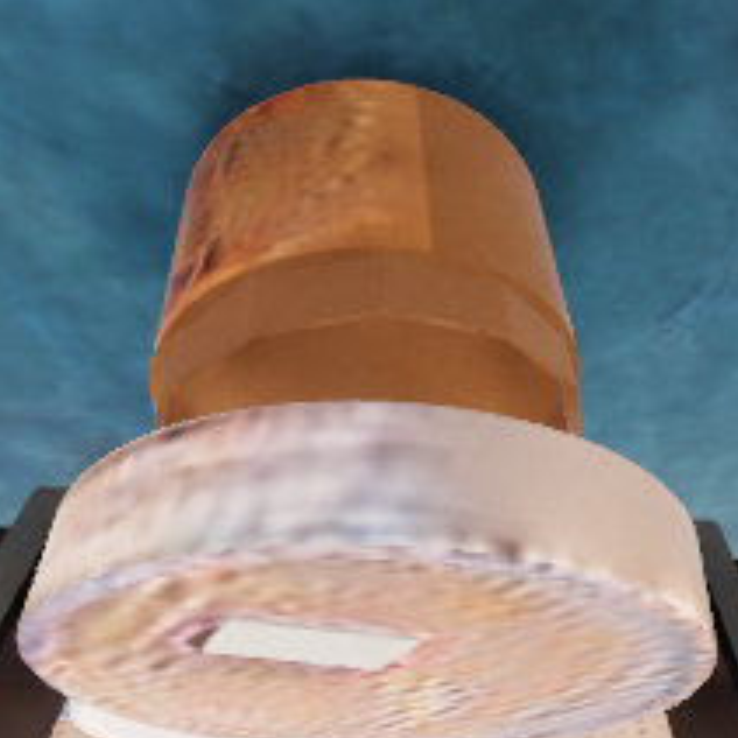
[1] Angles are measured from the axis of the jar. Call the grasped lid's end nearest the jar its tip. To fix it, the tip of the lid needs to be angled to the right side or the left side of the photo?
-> It needs to be angled to the left side.
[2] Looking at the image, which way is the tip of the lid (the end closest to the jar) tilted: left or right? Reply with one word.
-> right
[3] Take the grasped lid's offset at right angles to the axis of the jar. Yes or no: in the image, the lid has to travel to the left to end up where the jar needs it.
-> Yes
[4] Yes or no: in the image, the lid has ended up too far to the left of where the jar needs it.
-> No
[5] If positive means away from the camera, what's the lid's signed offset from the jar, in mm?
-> -16.1 mm
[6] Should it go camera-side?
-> No.
